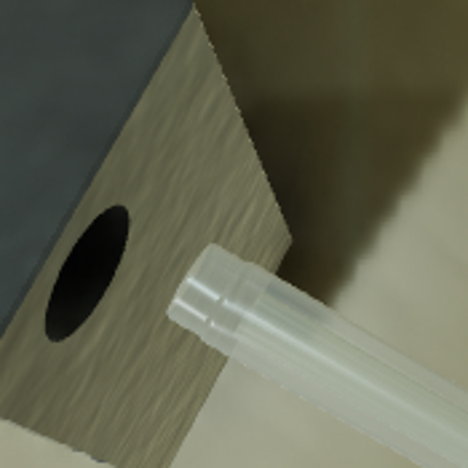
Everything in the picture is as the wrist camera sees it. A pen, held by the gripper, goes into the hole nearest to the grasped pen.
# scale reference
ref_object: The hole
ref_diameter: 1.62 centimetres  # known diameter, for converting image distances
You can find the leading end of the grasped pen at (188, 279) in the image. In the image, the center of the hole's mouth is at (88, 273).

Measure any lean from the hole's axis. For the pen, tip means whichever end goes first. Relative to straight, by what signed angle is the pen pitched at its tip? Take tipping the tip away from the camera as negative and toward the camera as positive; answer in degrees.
+9°

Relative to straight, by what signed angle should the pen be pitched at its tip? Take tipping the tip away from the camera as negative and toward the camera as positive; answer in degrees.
-9°

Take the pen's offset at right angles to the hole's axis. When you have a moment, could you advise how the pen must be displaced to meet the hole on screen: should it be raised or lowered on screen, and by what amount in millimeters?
Lowered, 4.2 mm

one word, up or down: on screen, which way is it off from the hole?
up

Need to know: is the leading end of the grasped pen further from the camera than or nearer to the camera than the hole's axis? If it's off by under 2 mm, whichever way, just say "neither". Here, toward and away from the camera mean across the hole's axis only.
Further
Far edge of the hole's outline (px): (110, 283)
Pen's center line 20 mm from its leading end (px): (352, 373)
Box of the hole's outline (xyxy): [44, 205, 129, 341]
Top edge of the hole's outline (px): (124, 205)
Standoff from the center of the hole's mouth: 0.87 cm
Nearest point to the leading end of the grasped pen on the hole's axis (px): (165, 310)
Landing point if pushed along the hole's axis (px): (113, 242)
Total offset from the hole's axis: 0.49 cm
